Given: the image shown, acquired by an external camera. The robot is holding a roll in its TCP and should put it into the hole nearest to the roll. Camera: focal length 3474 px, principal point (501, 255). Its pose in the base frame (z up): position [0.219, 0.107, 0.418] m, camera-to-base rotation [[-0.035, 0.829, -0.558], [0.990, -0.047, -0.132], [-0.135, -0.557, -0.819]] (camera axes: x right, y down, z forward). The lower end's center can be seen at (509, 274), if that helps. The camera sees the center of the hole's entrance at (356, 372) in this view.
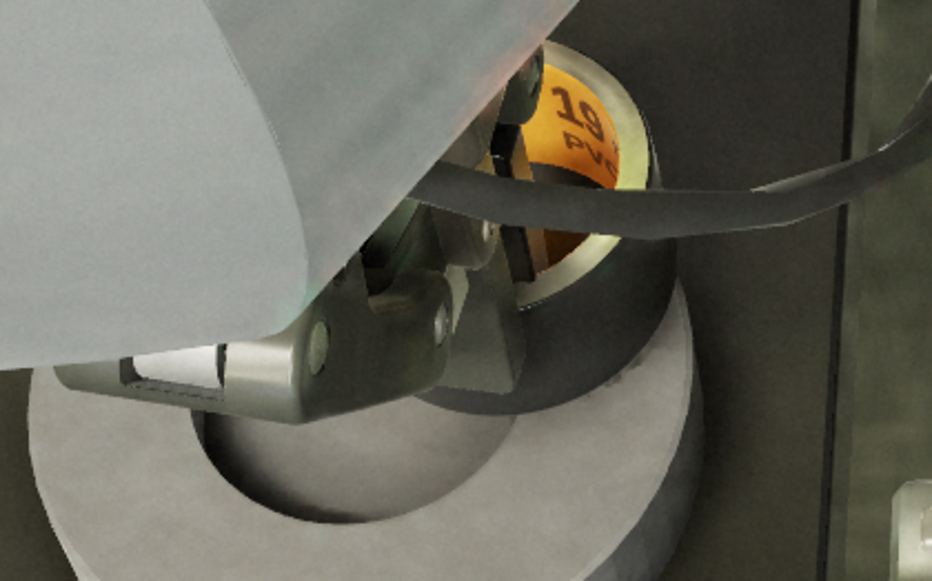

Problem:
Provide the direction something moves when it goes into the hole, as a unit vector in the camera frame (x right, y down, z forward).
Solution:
[0.14, 0.56, 0.82]
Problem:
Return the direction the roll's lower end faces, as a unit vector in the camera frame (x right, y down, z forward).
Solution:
[0.16, 0.56, 0.81]
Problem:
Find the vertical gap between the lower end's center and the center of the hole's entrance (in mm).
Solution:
1.5
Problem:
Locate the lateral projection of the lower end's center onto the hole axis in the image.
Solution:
(354, 366)
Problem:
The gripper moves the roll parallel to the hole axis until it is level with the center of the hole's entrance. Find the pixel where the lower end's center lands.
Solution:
(511, 280)
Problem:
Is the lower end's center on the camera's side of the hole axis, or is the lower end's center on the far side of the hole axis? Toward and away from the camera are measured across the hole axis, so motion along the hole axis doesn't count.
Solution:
Far side
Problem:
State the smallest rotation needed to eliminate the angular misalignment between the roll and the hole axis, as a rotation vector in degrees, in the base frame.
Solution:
[-1, 0, 0]
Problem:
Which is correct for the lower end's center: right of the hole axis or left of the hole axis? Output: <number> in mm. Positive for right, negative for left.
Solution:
24.1
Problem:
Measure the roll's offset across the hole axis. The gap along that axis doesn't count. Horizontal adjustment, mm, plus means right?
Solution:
-24.1 mm
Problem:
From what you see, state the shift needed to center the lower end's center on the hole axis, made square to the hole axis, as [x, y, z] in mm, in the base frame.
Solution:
[14.1, -21.0, 0.0]
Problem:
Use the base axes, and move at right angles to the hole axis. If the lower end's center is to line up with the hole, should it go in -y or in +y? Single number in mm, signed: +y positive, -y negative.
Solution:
-21.0
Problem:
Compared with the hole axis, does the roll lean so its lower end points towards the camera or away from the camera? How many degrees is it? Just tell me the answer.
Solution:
1° towards
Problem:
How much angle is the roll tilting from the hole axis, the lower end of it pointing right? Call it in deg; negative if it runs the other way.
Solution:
1
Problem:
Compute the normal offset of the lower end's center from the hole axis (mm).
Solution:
25.3
